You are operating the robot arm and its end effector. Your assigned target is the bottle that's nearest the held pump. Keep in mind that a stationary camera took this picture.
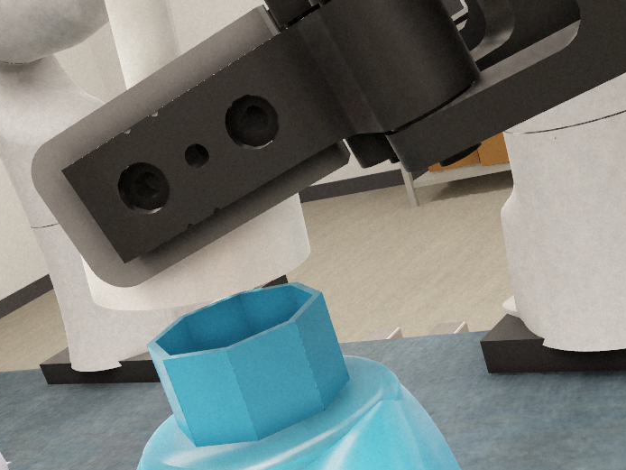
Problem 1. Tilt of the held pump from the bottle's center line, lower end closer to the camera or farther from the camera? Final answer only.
farther
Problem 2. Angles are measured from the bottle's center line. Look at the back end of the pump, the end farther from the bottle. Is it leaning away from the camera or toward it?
Toward it
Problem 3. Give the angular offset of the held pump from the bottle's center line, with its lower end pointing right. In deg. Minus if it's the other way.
-6
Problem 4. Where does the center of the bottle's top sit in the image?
[233, 318]
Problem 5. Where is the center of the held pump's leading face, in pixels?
[202, 270]
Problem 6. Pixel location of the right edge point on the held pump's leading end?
[308, 245]
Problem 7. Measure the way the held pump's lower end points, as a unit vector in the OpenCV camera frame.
[0.18, 0.92, 0.35]
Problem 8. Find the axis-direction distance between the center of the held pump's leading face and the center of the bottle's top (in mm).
9
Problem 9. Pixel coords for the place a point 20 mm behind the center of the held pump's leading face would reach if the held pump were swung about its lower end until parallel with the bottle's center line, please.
[158, 151]
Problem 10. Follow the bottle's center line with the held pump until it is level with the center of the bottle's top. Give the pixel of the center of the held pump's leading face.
[220, 321]
